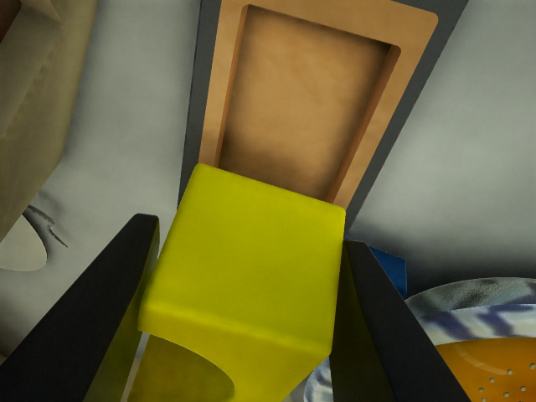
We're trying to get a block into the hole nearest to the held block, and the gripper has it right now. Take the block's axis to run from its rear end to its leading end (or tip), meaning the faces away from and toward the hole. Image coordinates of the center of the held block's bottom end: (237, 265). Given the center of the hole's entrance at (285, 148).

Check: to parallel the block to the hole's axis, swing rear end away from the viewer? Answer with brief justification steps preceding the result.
If it were straight, the block would be seen about 53° from end-on
It's seen about 57° from end-on
Its rear end leans 57 - 53 = 4° away from the viewer, so its leading end points toward the viewer
So: no
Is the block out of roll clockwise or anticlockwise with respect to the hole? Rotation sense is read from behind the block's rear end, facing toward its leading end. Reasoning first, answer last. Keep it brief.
Across its leading end, its midline runs from (175, 247) to (297, 282)
Matched to the hole, that would run from (175, 249) to (299, 280)
So it's rolled about 4° clockwise
So: clockwise
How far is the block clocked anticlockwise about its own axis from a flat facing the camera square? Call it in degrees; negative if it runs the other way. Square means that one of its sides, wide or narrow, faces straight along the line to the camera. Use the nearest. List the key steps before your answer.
Across its leading end, its midline runs from (175, 247) to (297, 282)
Square to the camera, that would run from (175, 250) to (299, 279)
So it's rolled about 6° clockwise
So: -6
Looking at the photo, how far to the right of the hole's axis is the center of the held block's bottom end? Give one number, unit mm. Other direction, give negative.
-4.7
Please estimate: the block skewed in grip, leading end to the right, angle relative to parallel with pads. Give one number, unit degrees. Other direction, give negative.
7
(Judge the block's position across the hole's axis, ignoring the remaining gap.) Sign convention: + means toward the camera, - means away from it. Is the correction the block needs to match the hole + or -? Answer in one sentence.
The correction is +.
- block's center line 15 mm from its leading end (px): (223, 323)
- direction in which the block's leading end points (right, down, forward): [0.16, -0.74, 0.66]
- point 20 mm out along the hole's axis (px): (273, 205)
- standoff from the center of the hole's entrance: 23.5 mm
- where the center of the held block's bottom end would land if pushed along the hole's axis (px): (254, 196)
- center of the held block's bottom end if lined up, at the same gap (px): (270, 217)
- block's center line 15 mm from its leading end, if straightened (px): (223, 320)
